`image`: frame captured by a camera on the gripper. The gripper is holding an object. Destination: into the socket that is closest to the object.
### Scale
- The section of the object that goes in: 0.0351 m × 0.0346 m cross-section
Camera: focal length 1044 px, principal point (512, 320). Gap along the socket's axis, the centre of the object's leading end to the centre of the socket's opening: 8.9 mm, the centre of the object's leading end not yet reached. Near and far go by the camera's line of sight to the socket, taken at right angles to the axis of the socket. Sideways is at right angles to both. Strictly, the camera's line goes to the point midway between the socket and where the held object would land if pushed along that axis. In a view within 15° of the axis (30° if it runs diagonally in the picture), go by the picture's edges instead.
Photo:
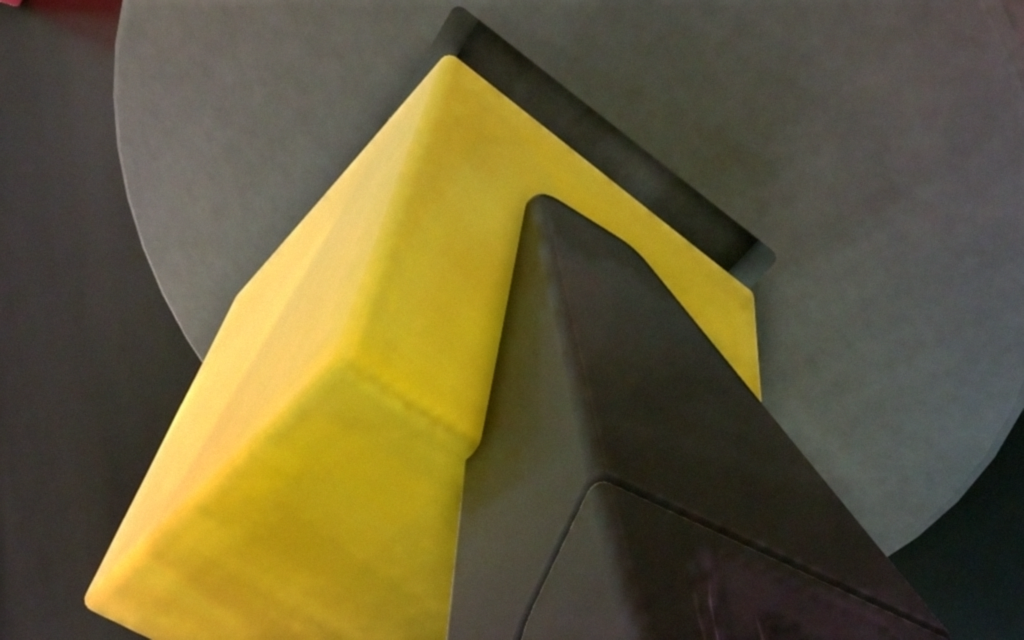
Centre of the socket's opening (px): (516, 264)
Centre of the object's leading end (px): (486, 291)
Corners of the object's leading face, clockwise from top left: (449, 46), (758, 289), (512, 466), (235, 293)
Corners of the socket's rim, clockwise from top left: (455, 1), (782, 257), (564, 472), (301, 270)
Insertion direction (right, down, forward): [0.36, -0.51, 0.78]
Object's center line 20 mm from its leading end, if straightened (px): (387, 417)
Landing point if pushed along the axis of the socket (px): (520, 247)
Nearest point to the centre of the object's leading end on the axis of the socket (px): (482, 309)
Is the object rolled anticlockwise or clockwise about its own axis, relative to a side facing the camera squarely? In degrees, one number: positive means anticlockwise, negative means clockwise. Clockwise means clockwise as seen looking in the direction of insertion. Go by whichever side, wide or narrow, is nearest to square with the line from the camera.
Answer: -28.3
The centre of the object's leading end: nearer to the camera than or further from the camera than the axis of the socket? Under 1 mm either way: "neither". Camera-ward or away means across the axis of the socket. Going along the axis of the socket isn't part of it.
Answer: Nearer
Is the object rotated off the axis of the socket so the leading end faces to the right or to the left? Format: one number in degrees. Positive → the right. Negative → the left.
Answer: -16.4
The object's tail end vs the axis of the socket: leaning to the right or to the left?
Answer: Right
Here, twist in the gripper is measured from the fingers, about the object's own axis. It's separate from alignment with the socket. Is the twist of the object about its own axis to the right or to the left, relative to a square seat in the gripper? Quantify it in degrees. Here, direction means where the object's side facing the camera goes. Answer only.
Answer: Left, 1.0°
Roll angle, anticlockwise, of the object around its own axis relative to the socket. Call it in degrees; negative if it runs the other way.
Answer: -9.1
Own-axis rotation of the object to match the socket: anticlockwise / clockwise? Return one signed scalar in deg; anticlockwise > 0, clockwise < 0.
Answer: 9.1
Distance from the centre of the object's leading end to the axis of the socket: 2.1 mm
